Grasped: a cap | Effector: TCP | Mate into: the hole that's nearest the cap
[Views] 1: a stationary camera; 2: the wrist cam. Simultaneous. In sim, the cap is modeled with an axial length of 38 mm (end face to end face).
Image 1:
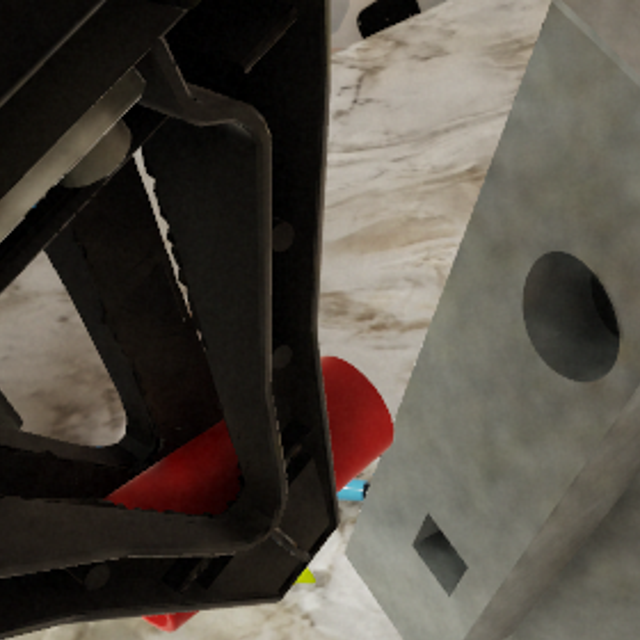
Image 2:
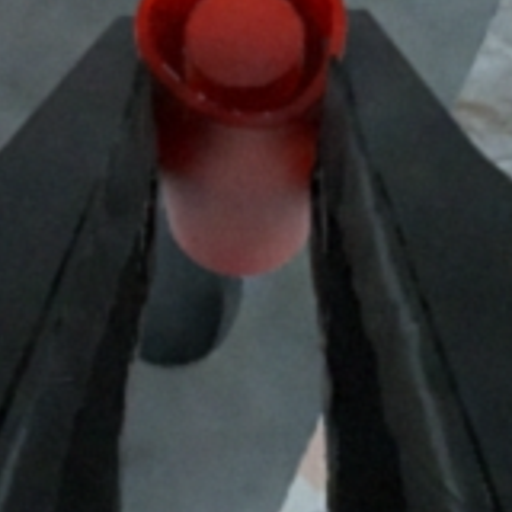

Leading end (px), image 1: (352, 404)
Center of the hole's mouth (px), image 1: (568, 319)
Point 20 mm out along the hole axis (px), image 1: (469, 360)
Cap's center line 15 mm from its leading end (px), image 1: (270, 466)
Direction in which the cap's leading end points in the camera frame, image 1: [0.64, -0.55, 0.54]
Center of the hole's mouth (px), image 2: (165, 285)
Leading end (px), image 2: (240, 207)
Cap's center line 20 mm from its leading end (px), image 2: (242, 124)
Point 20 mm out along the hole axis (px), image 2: (186, 255)
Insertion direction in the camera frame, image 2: [-0.13, 0.30, 0.95]
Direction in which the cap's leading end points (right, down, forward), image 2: [0.04, 0.44, 0.90]
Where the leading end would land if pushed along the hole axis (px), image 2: (189, 274)
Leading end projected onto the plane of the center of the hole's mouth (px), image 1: (553, 321)

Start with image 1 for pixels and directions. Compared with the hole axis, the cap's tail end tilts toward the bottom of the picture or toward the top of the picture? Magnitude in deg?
13° down

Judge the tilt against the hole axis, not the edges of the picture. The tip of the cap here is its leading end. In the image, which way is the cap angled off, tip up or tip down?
Tip up

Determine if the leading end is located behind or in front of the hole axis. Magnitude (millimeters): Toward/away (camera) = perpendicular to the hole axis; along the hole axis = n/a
3.5 mm behind

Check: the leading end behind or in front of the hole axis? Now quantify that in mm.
3.5 mm behind

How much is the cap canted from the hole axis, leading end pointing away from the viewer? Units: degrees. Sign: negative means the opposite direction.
+3

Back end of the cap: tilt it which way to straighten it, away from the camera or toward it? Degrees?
Away from the camera, 3°

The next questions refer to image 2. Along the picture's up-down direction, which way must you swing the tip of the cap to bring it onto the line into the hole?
Upward

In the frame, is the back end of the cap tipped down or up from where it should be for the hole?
up
